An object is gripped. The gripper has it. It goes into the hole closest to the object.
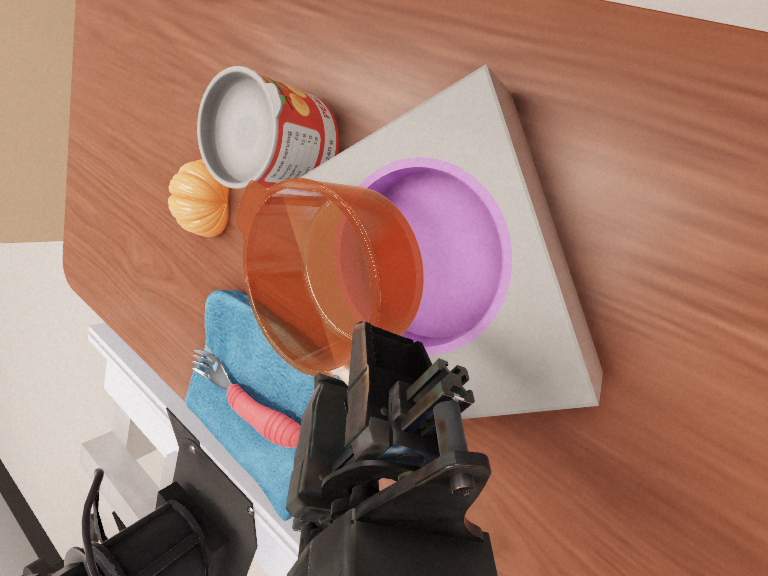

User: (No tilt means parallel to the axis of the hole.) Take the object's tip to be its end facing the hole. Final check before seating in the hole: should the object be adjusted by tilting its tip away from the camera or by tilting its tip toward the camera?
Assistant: It should be adjusted by tilting its tip 8° away from the camera.

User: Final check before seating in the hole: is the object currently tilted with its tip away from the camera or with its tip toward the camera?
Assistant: It is tilted with its tip 8° toward the camera.

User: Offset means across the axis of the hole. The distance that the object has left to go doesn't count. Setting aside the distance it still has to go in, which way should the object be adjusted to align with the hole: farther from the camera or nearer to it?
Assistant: Nearer

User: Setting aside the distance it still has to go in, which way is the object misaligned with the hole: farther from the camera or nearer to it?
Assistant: Farther

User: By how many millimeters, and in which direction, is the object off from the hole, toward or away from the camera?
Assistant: 28 mm away from the camera
